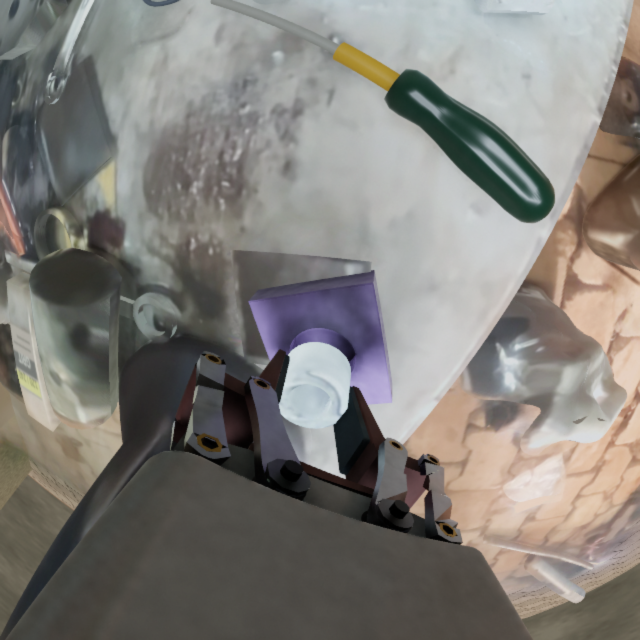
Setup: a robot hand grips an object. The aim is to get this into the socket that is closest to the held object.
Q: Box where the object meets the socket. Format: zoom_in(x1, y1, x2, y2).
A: zoom_in(250, 300, 380, 430)
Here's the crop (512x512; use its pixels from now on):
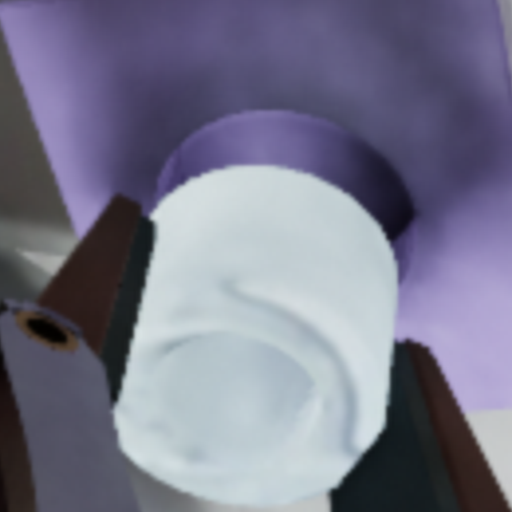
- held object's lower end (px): (266, 278)
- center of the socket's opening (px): (284, 225)
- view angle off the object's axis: 37°
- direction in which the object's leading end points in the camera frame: [0.14, -0.45, 0.88]
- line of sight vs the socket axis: 37°
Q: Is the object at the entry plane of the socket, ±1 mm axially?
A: no
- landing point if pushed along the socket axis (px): (281, 228)
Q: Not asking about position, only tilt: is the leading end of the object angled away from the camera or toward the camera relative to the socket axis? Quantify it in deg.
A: away, 3°
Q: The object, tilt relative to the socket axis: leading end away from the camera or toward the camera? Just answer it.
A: away
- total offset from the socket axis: 0.06 cm
